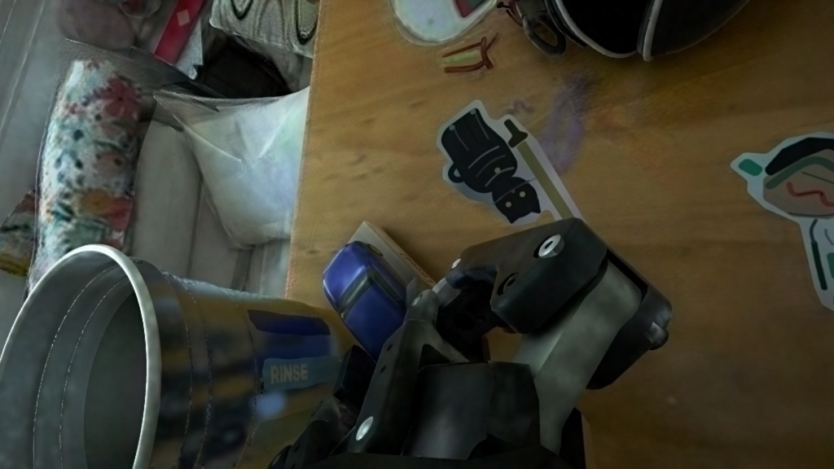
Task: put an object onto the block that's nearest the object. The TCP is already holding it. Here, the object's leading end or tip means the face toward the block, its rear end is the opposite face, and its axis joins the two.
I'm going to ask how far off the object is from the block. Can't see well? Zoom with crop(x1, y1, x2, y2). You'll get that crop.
crop(260, 130, 580, 450)
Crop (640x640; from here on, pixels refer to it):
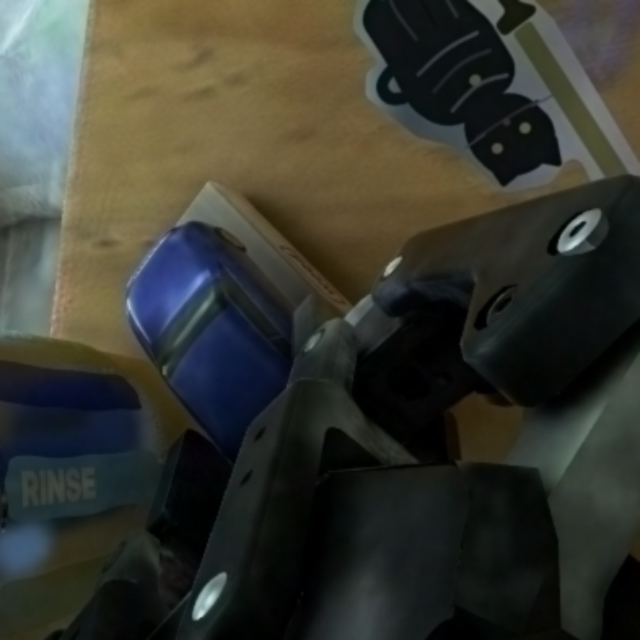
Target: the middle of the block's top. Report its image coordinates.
[267, 309]
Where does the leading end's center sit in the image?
[253, 349]
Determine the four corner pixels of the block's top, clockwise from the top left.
[208, 178], [406, 380], [336, 464], [153, 251]
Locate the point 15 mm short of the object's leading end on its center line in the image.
[216, 346]
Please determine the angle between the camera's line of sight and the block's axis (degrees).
33
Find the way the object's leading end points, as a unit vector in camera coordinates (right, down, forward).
[0.48, 0.19, 0.86]
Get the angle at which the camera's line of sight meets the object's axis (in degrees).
33
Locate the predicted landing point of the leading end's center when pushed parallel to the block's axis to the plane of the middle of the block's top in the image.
[270, 351]
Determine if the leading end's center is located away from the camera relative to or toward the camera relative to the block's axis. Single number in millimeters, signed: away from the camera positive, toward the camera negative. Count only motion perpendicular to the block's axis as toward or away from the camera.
-2.8
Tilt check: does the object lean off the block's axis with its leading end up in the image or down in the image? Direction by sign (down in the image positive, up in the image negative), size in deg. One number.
-1
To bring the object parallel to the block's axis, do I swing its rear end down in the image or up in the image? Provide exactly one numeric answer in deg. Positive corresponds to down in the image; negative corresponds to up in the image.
-1
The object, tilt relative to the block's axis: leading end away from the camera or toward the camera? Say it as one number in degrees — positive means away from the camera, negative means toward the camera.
0
